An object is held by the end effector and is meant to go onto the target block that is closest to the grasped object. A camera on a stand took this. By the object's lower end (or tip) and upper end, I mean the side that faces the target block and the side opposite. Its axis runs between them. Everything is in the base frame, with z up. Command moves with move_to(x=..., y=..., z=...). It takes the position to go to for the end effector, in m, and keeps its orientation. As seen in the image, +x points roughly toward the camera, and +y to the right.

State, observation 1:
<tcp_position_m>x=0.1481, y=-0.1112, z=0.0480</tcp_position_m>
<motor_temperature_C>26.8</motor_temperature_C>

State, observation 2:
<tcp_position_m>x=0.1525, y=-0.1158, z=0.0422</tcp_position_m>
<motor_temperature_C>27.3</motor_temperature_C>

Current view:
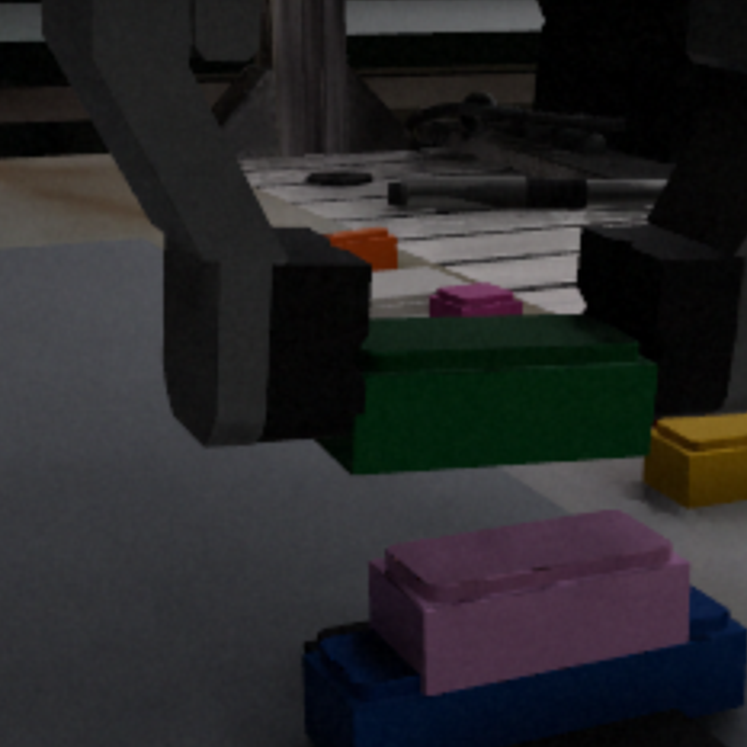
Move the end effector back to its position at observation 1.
move_to(x=0.1481, y=-0.1112, z=0.0480)
